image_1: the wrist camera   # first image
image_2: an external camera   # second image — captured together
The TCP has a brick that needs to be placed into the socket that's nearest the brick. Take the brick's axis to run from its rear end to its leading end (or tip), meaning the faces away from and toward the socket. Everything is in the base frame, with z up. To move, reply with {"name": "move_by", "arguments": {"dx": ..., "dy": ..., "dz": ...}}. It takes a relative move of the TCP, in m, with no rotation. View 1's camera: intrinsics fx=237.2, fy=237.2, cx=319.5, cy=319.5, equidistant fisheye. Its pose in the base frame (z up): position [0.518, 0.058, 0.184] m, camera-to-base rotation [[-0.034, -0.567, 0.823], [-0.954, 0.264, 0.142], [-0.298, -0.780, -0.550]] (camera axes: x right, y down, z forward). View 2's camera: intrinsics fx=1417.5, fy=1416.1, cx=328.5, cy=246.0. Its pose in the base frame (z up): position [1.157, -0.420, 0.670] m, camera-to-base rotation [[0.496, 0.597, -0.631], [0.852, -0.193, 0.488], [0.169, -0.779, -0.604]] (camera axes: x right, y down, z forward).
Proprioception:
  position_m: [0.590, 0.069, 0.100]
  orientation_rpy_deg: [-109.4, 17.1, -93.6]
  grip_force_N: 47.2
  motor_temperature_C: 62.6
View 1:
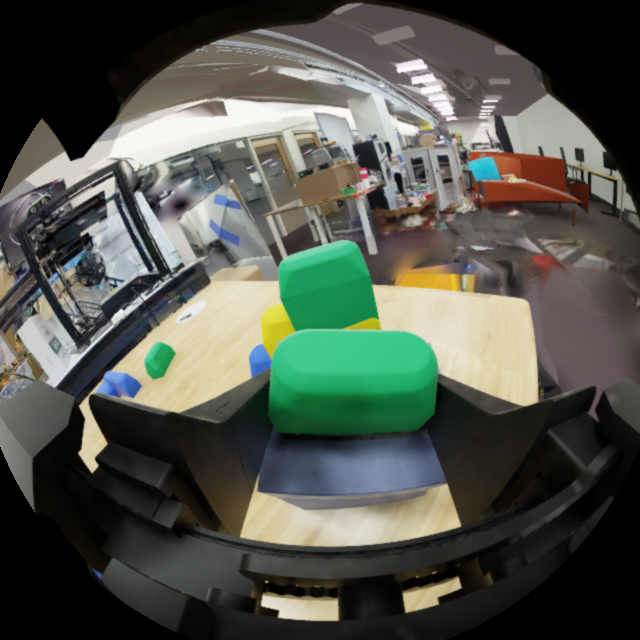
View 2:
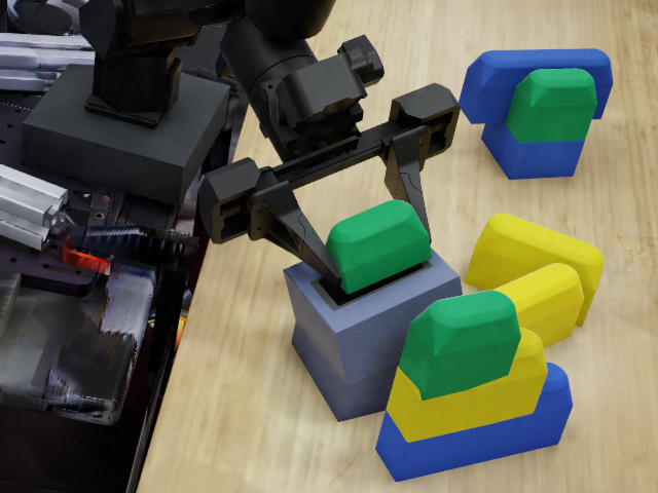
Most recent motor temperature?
62.6 C
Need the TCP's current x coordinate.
0.590
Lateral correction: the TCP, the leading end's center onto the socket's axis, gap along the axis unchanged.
{"name": "move_by", "arguments": {"dx": 0.001, "dy": -0.008, "dz": -0.002}}
